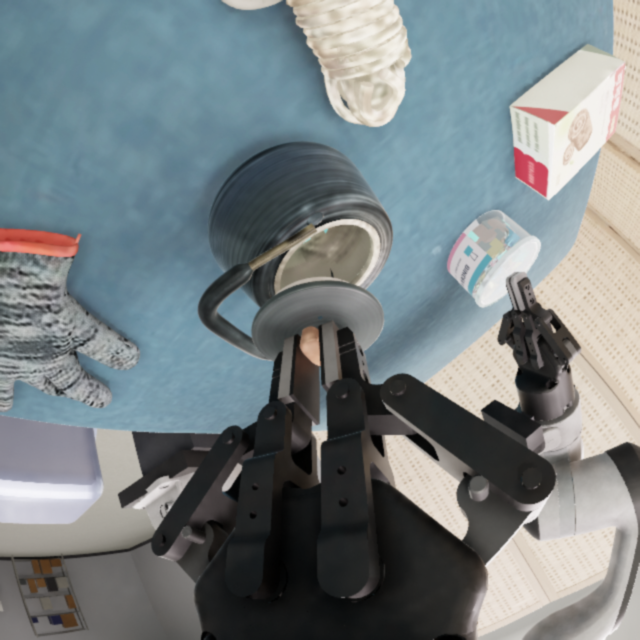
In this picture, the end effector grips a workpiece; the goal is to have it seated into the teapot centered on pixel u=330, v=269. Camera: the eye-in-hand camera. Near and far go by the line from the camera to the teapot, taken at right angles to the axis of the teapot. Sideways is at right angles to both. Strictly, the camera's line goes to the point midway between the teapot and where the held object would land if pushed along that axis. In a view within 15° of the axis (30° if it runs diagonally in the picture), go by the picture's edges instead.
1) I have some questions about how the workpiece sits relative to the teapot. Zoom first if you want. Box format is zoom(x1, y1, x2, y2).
zoom(200, 160, 440, 400)
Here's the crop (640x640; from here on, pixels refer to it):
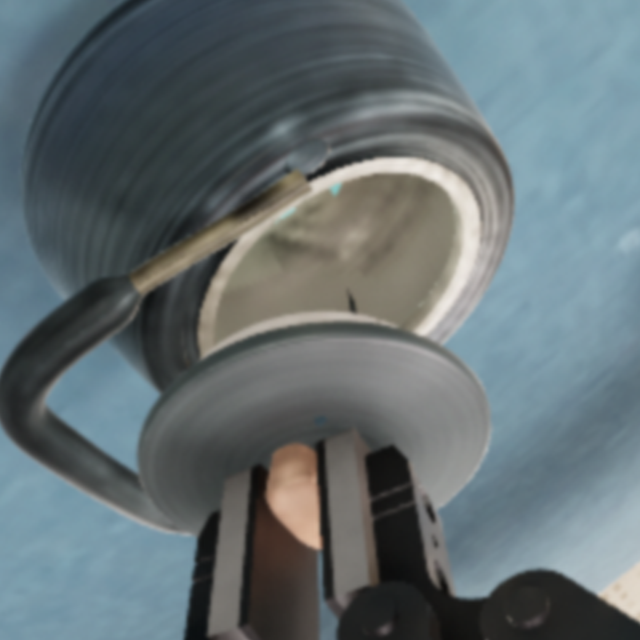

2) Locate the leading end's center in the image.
[308, 407]

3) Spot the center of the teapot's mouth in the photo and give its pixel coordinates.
[348, 293]

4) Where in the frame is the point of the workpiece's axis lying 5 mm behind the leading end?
[312, 429]

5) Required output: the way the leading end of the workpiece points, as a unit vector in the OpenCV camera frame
[-0.14, -0.77, 0.62]

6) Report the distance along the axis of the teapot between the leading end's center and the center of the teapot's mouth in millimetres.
13.8 mm

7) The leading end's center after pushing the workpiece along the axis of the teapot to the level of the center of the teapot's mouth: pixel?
[275, 355]

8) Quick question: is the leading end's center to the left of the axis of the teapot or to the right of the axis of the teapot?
Left

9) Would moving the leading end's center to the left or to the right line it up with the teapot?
Right

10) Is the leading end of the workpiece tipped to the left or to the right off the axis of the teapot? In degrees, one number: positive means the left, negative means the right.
-16

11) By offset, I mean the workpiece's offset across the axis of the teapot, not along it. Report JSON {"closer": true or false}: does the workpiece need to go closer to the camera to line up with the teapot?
{"closer": true}

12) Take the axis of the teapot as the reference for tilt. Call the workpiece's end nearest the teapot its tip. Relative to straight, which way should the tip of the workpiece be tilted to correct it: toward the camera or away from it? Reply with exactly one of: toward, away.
toward

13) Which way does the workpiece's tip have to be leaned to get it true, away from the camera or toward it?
Toward
